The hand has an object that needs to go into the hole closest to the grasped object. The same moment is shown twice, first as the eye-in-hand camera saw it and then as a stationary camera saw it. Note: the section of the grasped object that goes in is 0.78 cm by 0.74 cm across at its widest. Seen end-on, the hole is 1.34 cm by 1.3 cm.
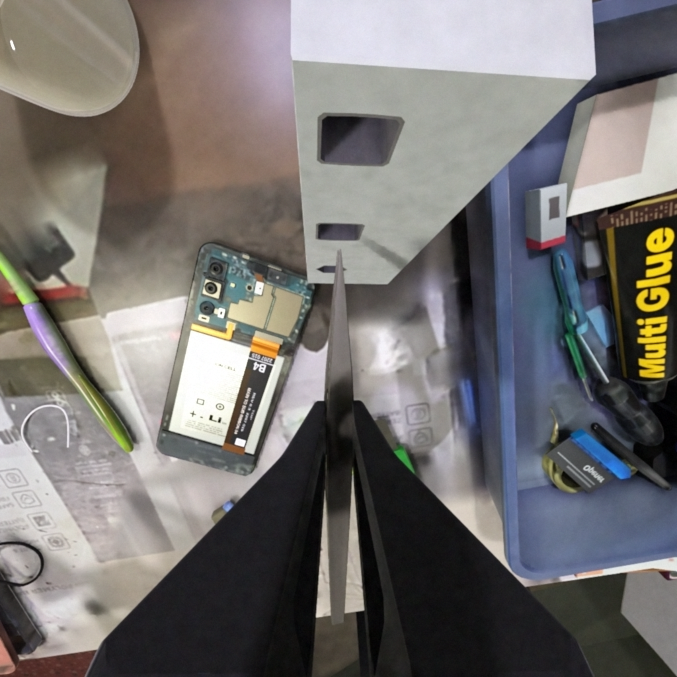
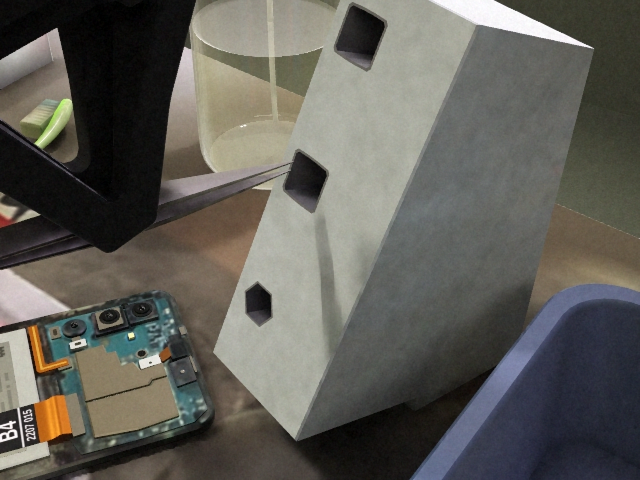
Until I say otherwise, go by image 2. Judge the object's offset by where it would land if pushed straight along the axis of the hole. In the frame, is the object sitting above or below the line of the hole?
Above
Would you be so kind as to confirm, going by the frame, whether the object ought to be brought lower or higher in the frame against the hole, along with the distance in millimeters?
Lower, 4 mm
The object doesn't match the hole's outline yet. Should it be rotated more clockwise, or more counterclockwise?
It should be rotated more counterclockwise.
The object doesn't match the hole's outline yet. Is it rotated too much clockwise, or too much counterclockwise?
It's rotated too much clockwise.
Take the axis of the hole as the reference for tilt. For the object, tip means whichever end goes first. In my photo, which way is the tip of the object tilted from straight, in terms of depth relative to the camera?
Toward the camera
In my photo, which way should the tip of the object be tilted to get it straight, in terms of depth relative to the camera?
Away from the camera
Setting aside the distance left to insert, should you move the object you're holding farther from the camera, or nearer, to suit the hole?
Farther
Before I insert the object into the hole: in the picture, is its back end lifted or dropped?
Dropped
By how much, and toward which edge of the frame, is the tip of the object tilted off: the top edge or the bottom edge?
12° toward the top edge
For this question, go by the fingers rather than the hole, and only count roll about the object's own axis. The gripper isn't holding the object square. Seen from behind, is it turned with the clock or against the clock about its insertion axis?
It's turned with the clock.
